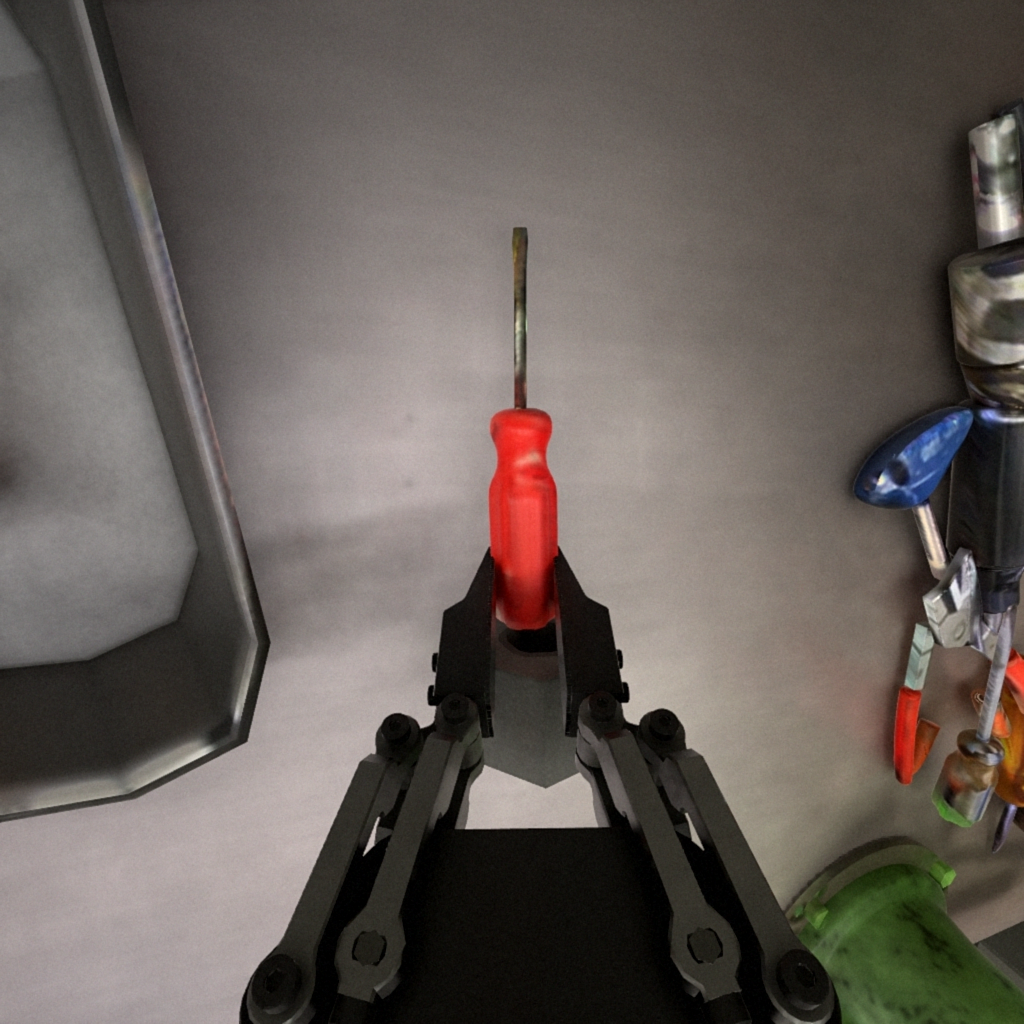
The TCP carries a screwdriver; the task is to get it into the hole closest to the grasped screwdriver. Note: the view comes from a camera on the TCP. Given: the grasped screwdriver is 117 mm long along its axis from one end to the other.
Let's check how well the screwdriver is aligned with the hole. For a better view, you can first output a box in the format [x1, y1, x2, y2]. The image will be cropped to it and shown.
[350, 350, 720, 720]
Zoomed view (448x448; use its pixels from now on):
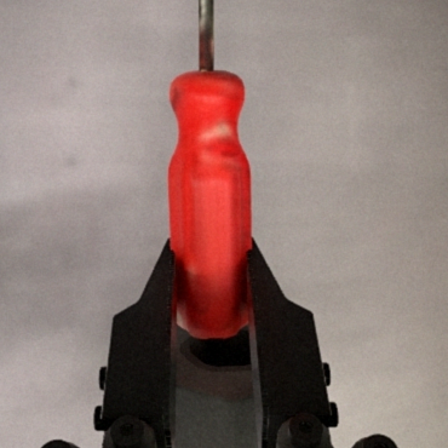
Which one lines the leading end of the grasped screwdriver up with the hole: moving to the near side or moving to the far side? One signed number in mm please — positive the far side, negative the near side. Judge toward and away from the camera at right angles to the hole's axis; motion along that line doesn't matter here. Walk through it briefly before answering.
Leading end at (213, 329), hole at (228, 346)
Gap along the axis ≈ 8.5 mm
Pushed straight in, it lands at (214, 357)
Its miss has a component of 10.1 px to the near side
Scale that way ≈ 1.79 px/mm
Offset = 10.1 / 1.79 = 5.6 mm
Answer: 5.6
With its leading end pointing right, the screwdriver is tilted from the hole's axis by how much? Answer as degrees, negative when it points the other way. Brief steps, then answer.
Leading end at (213, 329)
50 mm back along its center line: (208, 146)
If it were straight, that would be at (208, 146)
The difference has a component of 0.7 px right
At about 4.02 px/mm, that's 0.7 / 4.02 = 0.2 mm
Its tail end leans asin(0.2 / 50) = 0° that way
Answer: 0
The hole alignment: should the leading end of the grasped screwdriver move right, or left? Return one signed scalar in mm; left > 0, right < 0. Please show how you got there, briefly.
Leading end at (213, 329), hole at (228, 346)
Gap along the axis ≈ 8.5 mm
Pushed straight in, it lands at (214, 357)
Its miss has a component of 14.9 px left
Scale that way ≈ 3.63 px/mm
Offset = 14.9 / 3.63 = 4.1 mm
Answer: -4.1
